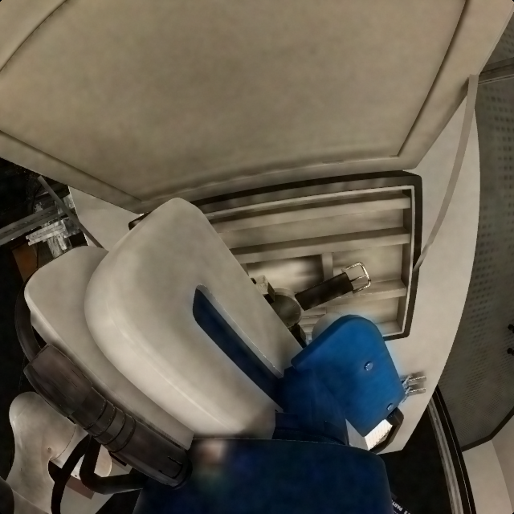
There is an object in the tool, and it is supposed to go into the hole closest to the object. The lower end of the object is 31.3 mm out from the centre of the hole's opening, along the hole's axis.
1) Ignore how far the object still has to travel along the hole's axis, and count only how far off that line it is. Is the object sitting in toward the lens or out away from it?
out
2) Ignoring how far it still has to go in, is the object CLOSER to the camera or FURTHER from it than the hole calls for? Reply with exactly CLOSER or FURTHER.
FURTHER
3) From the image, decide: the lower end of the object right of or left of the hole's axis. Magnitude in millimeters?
Left, 0.6 mm
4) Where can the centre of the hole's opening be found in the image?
(283, 282)
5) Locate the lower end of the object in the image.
(280, 306)
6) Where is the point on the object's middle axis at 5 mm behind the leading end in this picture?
(279, 310)
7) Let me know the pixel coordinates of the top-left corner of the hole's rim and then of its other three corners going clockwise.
(239, 264), (321, 254), (325, 299), (250, 306)
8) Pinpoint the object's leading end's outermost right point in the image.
(302, 308)
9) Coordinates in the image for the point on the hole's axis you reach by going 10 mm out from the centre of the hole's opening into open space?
(283, 288)
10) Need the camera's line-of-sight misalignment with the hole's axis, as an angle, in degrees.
30.9 deg
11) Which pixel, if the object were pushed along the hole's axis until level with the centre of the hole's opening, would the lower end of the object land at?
(282, 284)
